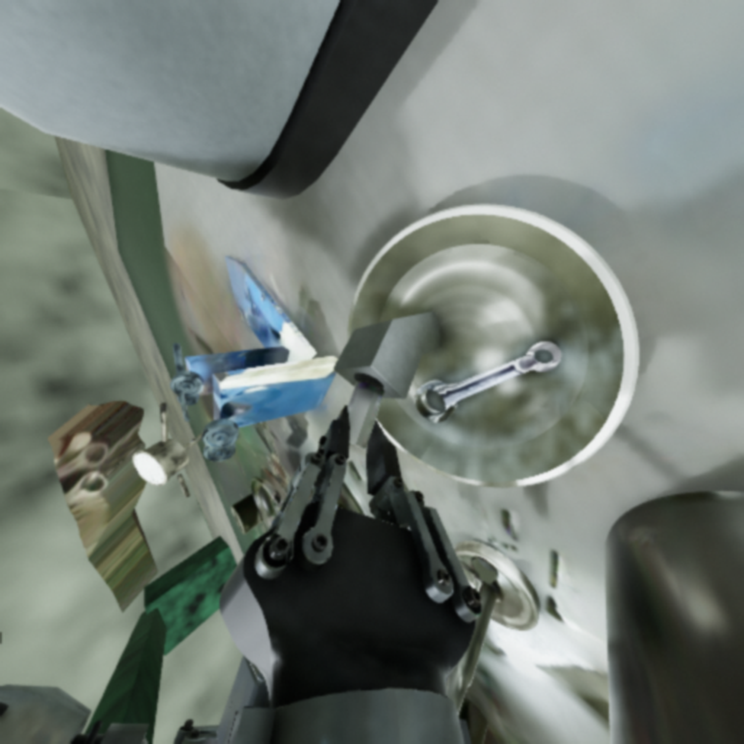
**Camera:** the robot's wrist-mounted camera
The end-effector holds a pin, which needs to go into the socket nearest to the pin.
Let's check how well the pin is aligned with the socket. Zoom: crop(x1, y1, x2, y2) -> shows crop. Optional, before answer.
crop(310, 340, 460, 490)
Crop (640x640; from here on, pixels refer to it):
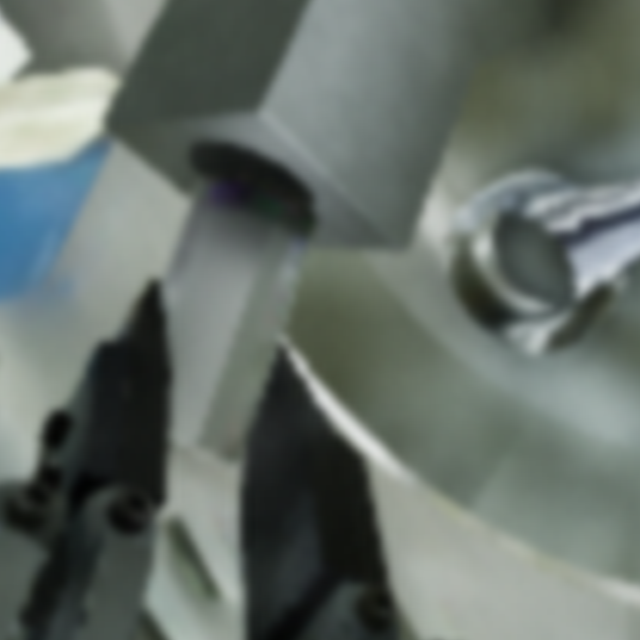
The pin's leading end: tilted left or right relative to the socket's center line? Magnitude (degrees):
left, 4°
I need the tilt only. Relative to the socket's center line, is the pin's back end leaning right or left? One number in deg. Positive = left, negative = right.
-4
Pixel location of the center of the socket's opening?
[250, 179]
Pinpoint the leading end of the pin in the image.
[260, 199]
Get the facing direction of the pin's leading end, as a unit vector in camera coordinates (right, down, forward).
[0.33, -0.87, 0.36]
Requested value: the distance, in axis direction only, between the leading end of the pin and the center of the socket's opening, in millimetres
3 mm
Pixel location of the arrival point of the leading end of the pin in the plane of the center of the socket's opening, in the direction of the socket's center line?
[266, 186]
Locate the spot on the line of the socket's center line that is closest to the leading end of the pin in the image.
[244, 192]
